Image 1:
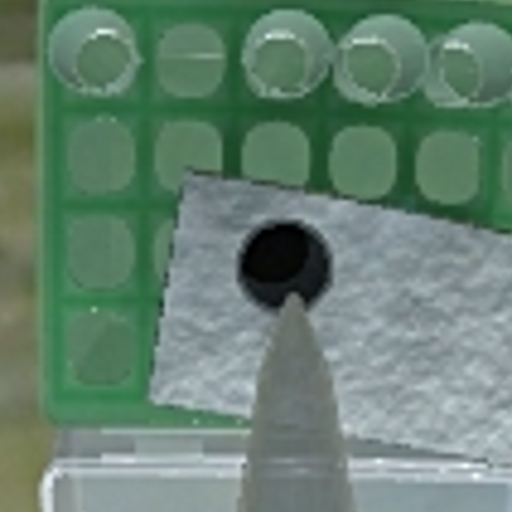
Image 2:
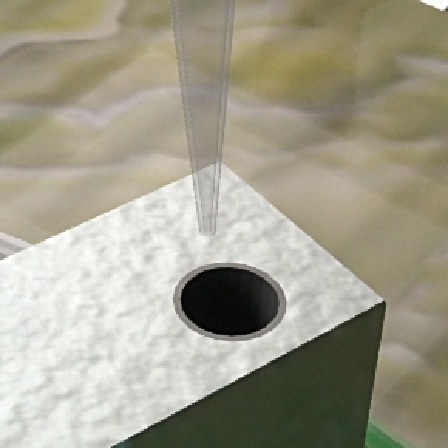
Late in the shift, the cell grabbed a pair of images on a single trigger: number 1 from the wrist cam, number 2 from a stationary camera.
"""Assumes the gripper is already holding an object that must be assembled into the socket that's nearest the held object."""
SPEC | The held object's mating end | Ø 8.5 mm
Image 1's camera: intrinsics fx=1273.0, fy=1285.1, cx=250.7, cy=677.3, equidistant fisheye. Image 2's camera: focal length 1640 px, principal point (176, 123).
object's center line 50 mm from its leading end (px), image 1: (295, 422)
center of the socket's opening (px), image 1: (284, 266)
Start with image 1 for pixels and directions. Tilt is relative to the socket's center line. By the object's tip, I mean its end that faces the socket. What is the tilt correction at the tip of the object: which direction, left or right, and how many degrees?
Left, 3°
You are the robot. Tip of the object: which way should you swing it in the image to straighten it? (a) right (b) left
b
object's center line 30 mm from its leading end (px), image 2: (202, 16)
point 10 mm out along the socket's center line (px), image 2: (234, 242)
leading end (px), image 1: (293, 300)
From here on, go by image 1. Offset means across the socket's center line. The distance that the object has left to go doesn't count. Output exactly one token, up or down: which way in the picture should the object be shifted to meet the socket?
up
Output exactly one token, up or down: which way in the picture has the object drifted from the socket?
down
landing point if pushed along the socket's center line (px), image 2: (203, 288)
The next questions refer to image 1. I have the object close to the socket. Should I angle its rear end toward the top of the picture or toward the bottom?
Top
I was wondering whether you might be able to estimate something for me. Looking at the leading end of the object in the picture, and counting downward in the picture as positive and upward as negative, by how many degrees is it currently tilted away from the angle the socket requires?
-8°
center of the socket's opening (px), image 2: (229, 300)
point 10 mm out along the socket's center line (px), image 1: (289, 272)
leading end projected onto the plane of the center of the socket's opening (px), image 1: (289, 293)
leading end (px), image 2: (207, 232)
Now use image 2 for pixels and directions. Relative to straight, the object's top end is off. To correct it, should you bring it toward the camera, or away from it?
toward
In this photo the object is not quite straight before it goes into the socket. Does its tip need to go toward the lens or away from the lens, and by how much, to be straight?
Away from the lens, 8°
